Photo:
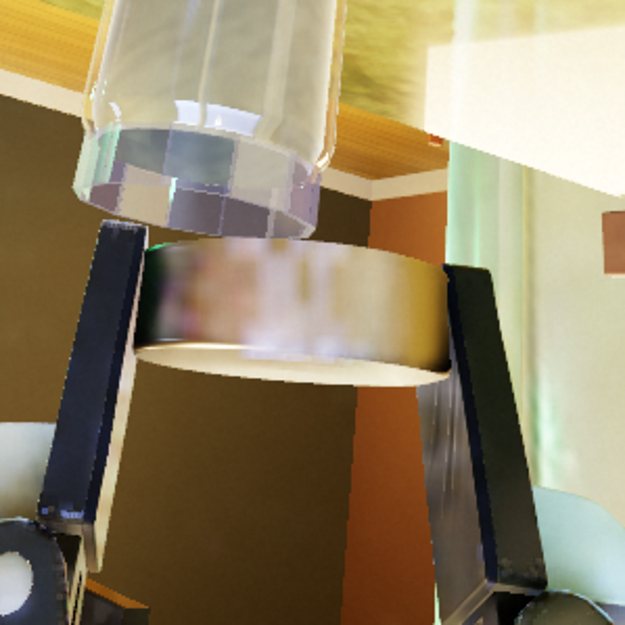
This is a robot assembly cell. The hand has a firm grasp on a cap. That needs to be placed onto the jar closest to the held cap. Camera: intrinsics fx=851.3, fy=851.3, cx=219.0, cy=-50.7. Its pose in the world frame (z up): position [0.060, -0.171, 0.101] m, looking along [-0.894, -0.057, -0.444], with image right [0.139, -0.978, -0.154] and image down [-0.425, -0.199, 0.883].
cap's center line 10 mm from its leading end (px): (287, 347)
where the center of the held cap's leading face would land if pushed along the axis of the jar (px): (295, 222)
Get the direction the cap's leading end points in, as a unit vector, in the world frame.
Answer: [-0.08, 0.07, -0.99]
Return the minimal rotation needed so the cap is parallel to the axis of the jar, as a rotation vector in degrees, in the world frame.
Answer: [-4, -5, 0]
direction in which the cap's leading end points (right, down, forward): [0.08, -0.86, 0.51]
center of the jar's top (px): (193, 214)
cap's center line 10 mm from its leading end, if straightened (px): (281, 347)
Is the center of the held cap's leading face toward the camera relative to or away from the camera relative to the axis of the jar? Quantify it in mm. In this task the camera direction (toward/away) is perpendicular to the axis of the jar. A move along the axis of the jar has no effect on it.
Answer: toward, 7.6 mm
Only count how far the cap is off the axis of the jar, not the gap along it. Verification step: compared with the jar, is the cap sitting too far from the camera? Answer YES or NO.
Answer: NO
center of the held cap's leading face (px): (290, 272)
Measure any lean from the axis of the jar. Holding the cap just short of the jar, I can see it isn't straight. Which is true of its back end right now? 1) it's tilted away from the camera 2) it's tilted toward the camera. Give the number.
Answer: 2
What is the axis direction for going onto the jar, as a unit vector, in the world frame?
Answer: [0.00, 0.00, -1.00]
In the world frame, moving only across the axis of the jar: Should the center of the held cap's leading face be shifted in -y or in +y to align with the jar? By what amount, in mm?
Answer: +y, 14.5 mm
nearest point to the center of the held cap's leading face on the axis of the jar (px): (185, 261)
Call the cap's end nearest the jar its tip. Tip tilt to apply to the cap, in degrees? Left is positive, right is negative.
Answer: -4°
